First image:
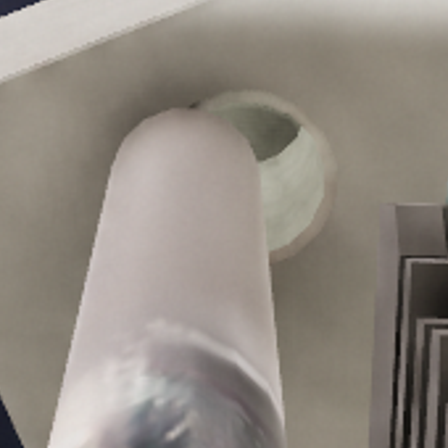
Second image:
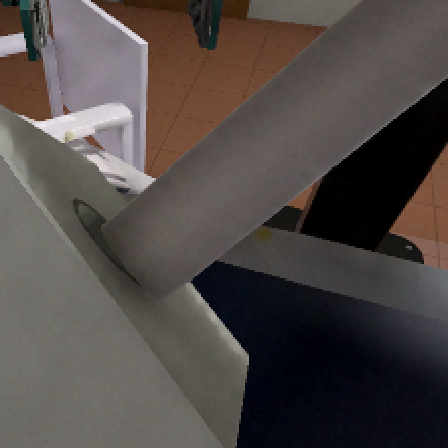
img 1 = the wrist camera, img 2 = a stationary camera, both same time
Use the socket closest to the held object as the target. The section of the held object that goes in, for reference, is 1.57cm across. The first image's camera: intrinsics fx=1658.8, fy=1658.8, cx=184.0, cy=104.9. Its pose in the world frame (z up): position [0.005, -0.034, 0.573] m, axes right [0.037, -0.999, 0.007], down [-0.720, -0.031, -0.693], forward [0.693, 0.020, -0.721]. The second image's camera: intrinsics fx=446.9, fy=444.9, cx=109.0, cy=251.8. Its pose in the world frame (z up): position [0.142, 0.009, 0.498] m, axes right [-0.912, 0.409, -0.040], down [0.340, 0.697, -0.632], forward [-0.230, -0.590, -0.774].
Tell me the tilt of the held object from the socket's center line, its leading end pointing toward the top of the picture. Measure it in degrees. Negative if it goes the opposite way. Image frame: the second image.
-0.2

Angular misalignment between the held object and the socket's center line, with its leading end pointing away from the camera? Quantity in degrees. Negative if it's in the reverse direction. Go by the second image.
-0.6

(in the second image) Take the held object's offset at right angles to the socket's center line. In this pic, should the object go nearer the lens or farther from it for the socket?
Farther

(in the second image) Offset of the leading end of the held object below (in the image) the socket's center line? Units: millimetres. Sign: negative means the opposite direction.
+5.0

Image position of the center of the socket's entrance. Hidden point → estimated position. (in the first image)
(244, 179)

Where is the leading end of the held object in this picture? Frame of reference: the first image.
(185, 180)

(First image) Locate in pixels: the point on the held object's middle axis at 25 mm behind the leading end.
(180, 254)

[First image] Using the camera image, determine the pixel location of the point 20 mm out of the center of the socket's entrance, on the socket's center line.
(246, 235)

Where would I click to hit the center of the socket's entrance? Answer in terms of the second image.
(112, 241)

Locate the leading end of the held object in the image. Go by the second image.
(134, 262)

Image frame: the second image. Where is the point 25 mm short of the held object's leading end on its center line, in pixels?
(258, 158)

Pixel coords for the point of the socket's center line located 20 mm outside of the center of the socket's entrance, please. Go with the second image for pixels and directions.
(203, 164)

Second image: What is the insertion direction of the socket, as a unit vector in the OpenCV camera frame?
[-0.74, 0.63, 0.23]

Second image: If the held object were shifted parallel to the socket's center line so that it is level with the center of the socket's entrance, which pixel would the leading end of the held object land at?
(127, 267)

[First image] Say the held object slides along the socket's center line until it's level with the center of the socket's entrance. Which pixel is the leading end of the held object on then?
(186, 177)
